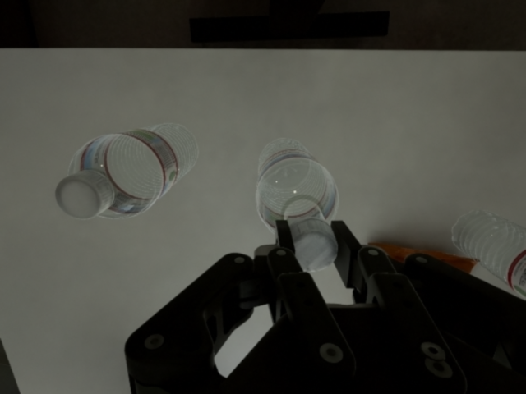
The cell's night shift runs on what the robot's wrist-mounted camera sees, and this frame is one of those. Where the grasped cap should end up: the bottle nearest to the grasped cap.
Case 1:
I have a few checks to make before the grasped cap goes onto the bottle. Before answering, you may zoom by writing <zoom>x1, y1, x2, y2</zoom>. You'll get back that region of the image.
<zoom>250, 170, 360, 280</zoom>
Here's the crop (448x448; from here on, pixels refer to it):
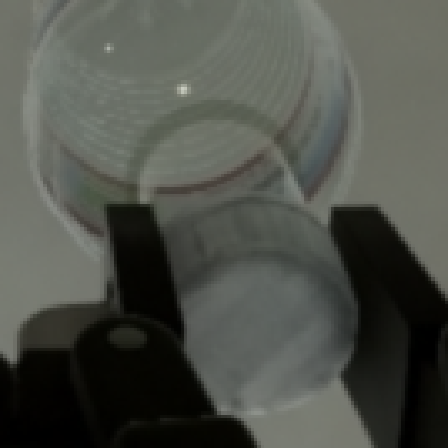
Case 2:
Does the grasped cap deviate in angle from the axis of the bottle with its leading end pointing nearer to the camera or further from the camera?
Nearer
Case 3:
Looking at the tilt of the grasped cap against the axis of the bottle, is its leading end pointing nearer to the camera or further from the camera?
Nearer
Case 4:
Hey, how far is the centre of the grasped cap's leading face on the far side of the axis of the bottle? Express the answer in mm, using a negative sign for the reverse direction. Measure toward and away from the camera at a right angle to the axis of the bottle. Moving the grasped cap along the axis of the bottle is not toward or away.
3.2
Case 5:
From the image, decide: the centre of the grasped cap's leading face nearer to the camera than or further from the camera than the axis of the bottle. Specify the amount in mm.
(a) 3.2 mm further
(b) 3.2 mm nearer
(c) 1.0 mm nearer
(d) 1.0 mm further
a
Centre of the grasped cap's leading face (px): (240, 275)
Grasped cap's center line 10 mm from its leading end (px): (251, 317)
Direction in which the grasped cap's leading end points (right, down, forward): [-0.02, -0.45, 0.90]
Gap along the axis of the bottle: 24.8 mm
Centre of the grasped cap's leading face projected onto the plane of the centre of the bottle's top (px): (217, 207)
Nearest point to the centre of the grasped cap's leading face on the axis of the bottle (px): (237, 254)
